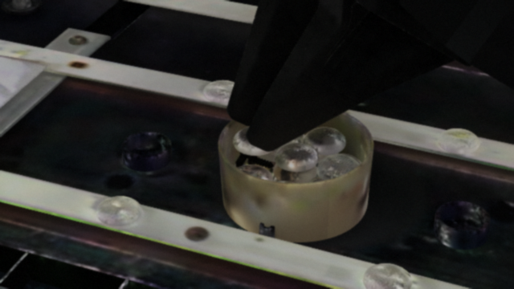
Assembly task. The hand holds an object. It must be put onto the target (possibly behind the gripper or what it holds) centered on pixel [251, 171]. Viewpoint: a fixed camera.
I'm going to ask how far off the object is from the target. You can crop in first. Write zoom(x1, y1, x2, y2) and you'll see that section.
zoom(210, 130, 310, 230)
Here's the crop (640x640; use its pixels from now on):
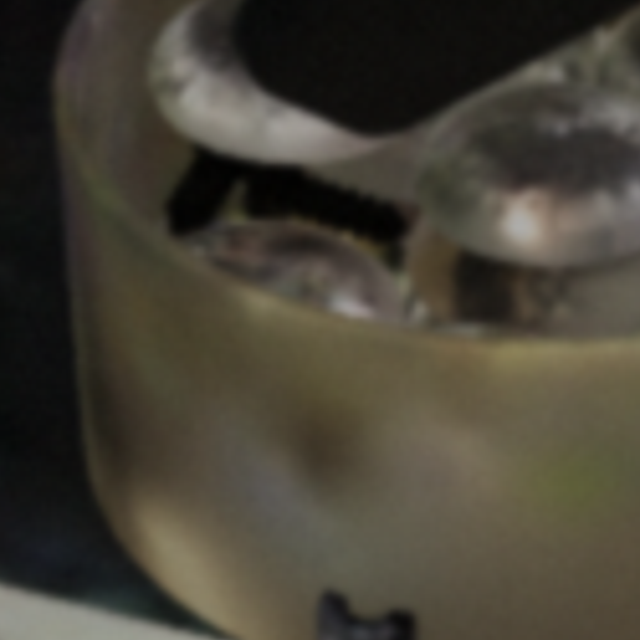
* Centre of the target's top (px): [268, 267]
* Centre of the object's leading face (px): [293, 87]
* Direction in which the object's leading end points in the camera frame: [0.00, 0.84, 0.54]
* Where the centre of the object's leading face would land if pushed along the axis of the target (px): [290, 250]
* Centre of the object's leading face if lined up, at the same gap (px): [270, 104]
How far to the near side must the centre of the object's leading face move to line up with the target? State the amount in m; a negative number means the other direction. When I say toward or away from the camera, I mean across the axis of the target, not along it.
0.0018
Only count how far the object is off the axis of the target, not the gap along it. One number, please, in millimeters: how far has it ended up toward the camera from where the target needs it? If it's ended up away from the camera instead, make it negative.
-1.8 mm
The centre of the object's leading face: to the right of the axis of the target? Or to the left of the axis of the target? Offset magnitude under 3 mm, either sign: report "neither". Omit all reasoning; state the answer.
neither
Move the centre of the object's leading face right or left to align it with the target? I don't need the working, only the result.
Left
